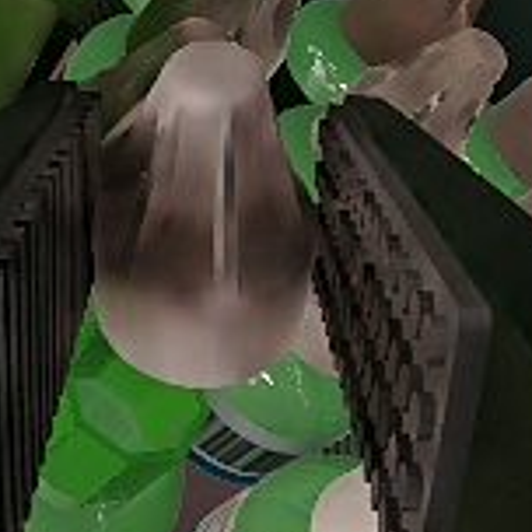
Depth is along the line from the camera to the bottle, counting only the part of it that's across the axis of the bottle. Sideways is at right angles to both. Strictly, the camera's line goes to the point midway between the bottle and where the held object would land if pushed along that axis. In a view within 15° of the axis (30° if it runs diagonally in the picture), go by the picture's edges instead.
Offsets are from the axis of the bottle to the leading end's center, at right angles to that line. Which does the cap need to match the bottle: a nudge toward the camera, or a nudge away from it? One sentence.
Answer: It needs a nudge toward the camera.
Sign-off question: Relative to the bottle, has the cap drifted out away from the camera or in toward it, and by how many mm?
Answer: Out away from the camera, 9.3 mm
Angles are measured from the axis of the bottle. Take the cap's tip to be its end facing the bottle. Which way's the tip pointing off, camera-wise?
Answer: Away from the camera.
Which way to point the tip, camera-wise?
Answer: Toward the camera.
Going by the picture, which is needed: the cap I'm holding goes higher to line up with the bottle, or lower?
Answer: lower
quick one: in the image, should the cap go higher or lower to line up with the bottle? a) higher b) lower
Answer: b
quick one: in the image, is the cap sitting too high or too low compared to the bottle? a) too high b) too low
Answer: a
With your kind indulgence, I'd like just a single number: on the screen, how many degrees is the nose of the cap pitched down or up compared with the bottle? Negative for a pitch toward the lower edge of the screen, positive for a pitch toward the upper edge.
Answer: -21.7°
